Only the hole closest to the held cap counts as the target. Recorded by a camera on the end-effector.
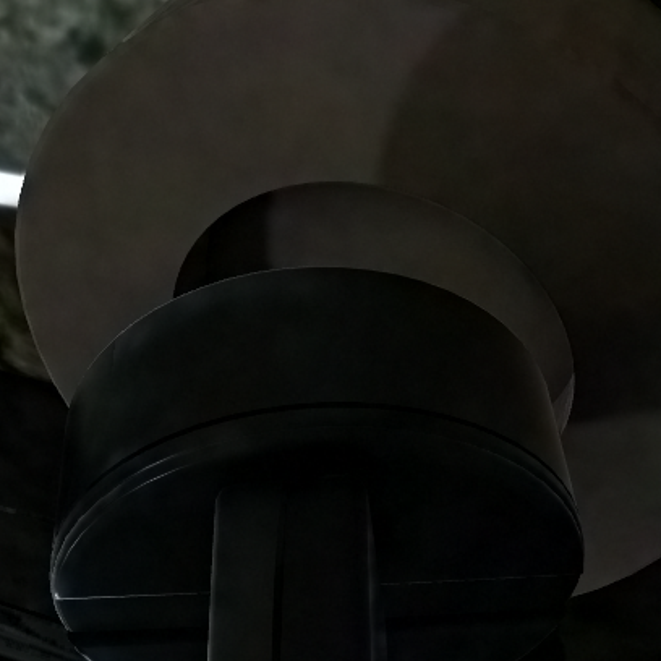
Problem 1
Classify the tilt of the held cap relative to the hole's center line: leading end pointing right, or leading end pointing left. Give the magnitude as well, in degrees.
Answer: 21.1° left
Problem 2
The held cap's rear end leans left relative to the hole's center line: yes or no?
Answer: no
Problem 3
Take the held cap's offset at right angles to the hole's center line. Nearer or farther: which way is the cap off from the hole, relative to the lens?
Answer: Nearer
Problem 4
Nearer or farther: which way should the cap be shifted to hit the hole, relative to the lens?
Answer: Farther
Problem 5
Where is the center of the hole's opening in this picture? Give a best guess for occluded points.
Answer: [365, 364]
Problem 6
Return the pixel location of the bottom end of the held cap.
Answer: [309, 446]
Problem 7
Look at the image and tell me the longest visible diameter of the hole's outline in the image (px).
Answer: 416
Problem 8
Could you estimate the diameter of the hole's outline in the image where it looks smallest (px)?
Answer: 309
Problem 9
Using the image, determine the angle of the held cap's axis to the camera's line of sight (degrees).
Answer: 51.0
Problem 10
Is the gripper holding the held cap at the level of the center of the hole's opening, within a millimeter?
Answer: no
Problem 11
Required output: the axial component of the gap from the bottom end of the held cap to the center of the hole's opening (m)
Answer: 0.0242
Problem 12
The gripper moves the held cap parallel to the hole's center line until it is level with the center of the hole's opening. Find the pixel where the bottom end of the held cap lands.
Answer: [364, 320]
